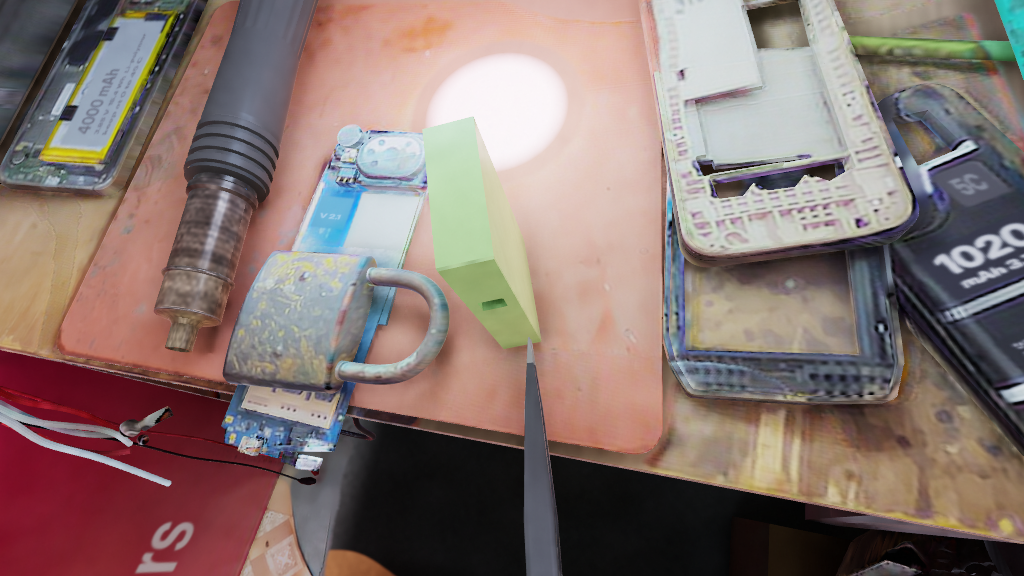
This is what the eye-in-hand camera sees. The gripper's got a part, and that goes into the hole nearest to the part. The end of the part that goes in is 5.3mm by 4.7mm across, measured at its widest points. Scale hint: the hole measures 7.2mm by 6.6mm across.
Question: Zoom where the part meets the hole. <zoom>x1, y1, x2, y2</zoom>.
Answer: <zoom>390, 270, 590, 470</zoom>
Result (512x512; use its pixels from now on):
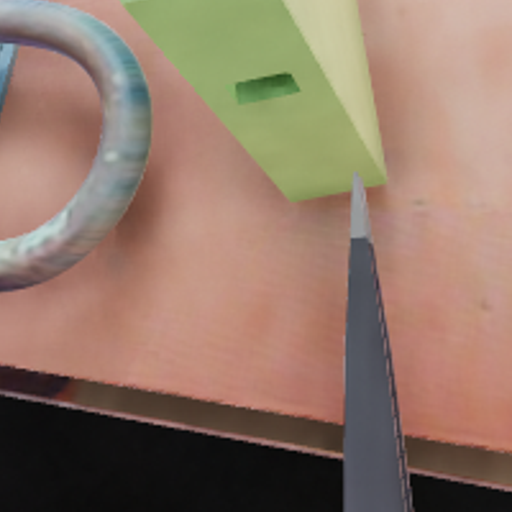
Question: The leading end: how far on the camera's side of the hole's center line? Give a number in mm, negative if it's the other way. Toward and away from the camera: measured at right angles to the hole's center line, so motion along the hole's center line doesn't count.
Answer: 1.5
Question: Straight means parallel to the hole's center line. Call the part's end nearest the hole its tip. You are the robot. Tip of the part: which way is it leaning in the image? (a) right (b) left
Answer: a
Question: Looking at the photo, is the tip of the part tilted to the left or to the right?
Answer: To the right.
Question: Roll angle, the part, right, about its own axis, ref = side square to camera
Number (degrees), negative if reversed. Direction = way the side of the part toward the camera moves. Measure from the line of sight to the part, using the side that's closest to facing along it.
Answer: -12
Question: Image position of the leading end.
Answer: (357, 175)
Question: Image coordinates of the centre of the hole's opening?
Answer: (263, 88)
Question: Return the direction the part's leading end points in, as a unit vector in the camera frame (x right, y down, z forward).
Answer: [-0.04, -0.92, 0.40]
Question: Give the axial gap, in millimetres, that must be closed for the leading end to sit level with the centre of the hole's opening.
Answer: 11.7 mm
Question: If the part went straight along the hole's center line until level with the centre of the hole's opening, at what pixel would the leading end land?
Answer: (340, 71)
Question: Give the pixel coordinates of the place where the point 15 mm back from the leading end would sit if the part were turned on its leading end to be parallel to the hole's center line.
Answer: (381, 319)
